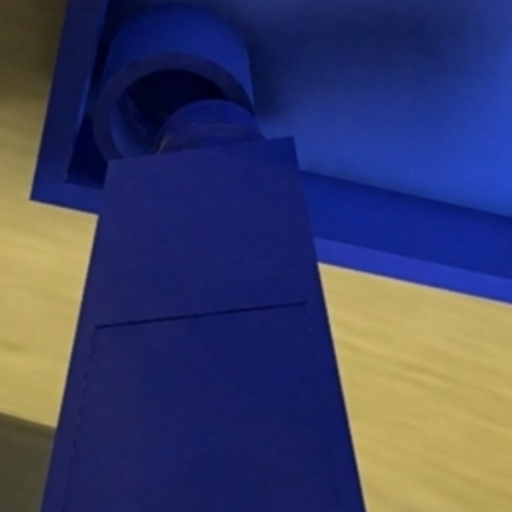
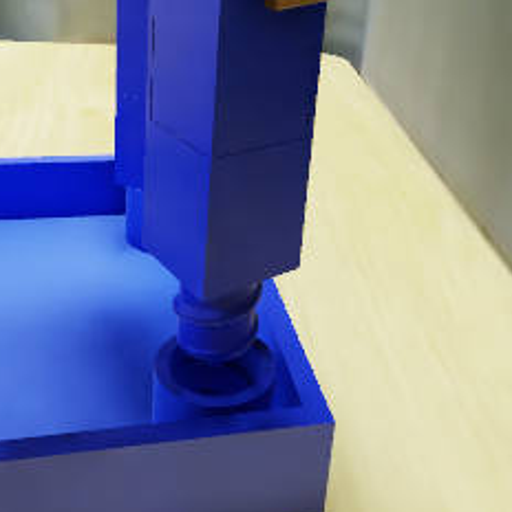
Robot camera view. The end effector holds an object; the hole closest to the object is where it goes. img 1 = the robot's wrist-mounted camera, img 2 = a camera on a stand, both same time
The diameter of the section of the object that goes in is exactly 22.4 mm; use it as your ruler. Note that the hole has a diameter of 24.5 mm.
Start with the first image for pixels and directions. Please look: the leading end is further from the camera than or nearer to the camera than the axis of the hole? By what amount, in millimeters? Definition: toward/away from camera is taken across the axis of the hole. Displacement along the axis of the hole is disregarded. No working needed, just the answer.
Further, 2.6 mm

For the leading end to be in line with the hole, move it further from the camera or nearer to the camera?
Nearer

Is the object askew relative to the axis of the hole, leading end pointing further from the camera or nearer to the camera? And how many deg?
0°

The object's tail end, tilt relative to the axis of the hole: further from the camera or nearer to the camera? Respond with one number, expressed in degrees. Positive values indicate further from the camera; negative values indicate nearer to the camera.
0
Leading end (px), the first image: (212, 143)
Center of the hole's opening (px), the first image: (173, 126)
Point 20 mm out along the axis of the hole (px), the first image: (169, 184)
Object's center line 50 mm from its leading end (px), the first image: (215, 334)
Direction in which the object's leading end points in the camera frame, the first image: [0.02, -0.44, 0.90]
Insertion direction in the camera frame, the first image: [0.03, -0.43, 0.90]
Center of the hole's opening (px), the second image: (215, 363)
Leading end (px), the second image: (214, 339)
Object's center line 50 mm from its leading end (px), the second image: (225, 169)
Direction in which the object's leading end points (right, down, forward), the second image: [-0.08, 0.95, 0.31]
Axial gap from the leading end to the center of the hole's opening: 1.5 mm
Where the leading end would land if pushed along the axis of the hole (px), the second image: (214, 343)
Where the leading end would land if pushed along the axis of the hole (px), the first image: (212, 138)
